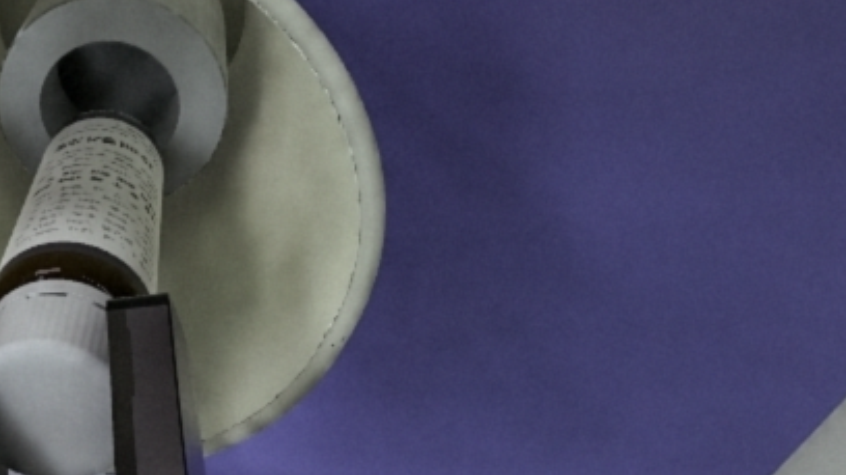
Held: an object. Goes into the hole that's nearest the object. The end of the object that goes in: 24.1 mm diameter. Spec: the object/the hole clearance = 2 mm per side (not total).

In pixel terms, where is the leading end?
[104, 163]

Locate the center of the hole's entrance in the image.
[108, 108]

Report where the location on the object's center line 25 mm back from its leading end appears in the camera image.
[91, 216]

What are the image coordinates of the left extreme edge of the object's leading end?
[47, 149]

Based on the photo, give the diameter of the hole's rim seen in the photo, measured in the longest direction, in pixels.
141 px

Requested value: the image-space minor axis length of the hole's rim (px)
128 px

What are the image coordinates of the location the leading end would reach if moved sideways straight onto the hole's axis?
[106, 114]

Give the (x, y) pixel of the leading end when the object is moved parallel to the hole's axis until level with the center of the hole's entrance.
[105, 156]

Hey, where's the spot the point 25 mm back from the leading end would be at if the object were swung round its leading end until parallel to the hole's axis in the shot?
[89, 227]

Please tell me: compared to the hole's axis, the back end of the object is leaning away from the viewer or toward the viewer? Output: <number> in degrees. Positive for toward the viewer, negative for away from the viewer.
+5

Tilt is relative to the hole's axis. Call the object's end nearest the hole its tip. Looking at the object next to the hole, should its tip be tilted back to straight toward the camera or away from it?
Its tip should be tilted back toward the camera.

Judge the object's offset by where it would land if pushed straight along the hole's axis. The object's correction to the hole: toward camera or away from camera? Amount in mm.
Toward camera, 11 mm.

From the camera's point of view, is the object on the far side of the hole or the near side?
The far side

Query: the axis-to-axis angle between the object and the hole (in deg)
5 deg
